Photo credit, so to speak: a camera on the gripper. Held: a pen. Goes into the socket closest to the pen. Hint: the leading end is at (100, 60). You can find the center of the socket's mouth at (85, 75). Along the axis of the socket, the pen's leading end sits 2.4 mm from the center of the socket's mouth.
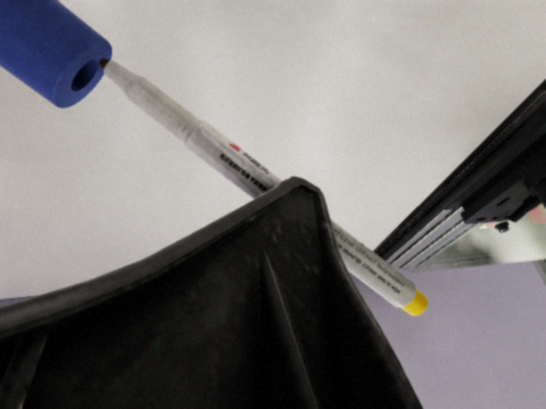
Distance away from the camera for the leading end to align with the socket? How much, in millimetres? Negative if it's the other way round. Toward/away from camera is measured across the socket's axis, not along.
5
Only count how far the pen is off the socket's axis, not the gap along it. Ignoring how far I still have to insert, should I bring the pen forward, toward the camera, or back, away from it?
I should bring it back.
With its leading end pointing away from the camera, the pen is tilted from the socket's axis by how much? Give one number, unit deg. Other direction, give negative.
1
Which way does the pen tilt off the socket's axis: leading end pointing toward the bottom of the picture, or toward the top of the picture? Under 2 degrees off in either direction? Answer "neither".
neither
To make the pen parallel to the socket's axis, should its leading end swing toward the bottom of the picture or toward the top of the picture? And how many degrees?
1 degree up
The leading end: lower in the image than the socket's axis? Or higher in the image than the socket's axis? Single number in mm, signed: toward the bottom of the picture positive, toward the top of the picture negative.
-6
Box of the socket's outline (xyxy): [71, 60, 98, 91]
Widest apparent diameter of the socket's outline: 39 px
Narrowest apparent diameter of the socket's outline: 16 px
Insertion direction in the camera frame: [-0.76, -0.59, -0.25]
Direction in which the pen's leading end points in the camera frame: [-0.77, -0.59, -0.23]
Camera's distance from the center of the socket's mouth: 11.9 cm
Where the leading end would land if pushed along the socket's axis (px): (92, 54)
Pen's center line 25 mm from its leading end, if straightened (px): (175, 119)
